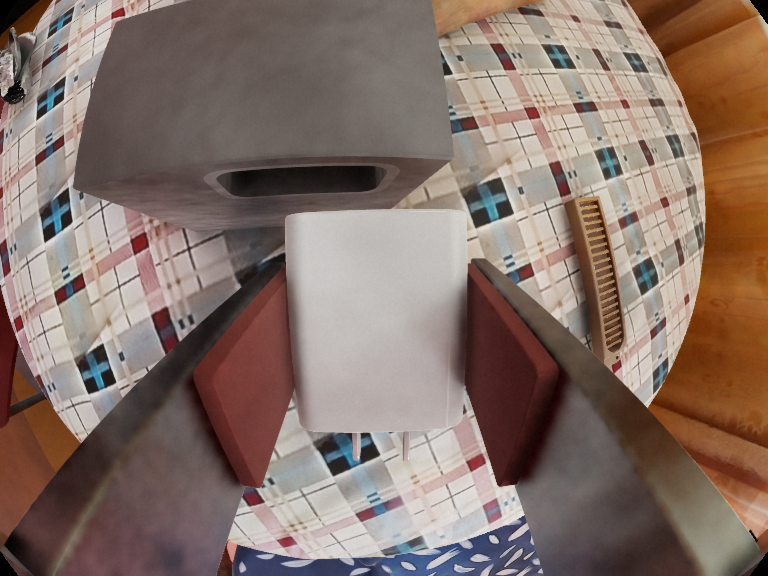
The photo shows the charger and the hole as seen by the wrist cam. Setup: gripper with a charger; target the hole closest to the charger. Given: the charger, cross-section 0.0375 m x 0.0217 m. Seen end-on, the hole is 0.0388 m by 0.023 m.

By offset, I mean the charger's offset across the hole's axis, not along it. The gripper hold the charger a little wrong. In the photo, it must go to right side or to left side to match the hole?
Left side
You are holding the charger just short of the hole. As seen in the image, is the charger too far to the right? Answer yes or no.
Yes
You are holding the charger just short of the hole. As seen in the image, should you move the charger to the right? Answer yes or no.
No
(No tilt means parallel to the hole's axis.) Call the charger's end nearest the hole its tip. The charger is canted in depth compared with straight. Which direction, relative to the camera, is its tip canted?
Toward the camera
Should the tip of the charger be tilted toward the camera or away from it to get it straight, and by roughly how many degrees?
Away from the camera, 2°
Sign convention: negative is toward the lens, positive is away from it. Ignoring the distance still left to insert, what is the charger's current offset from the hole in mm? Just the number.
-5
